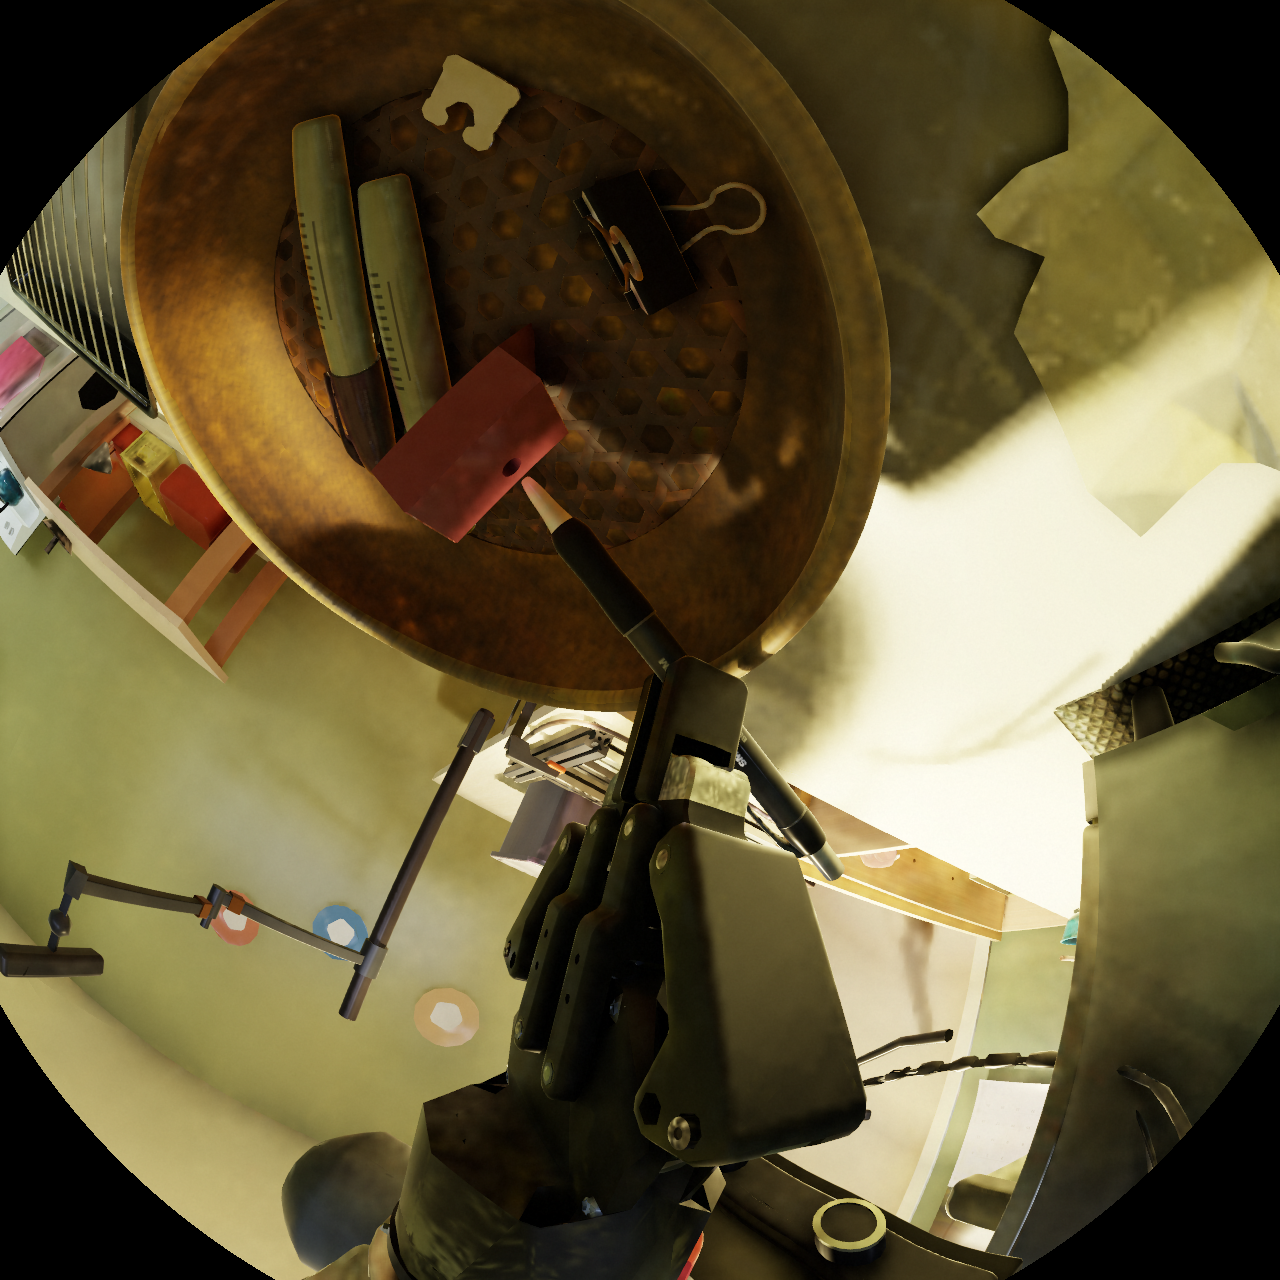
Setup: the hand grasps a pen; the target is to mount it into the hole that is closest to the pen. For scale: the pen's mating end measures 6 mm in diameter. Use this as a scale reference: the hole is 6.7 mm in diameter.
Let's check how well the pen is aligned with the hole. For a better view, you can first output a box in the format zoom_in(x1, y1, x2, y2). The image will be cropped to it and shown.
zoom_in(490, 450, 630, 590)
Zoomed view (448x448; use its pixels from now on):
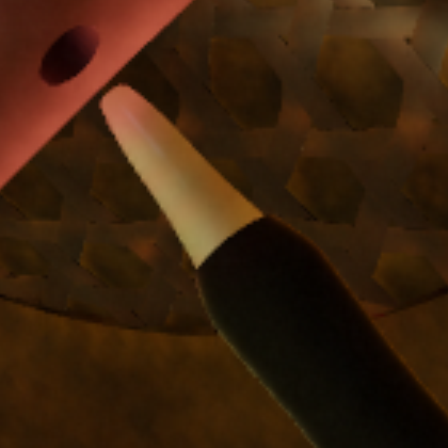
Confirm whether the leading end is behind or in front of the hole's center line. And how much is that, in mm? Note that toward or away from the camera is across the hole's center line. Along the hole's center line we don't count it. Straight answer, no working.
2.1 mm in front
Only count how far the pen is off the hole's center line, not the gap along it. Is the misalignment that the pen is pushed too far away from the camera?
No
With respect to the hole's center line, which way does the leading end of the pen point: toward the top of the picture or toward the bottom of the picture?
up
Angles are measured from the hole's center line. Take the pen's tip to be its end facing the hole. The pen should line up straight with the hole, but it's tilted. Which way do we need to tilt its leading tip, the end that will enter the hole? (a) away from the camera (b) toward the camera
a
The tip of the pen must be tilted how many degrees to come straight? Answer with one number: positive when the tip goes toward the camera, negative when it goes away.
-10°
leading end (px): [112, 94]
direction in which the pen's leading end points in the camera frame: [-0.62, -0.78, -0.04]
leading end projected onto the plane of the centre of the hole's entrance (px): [61, 45]
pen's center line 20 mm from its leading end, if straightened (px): [266, 242]
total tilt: 13°
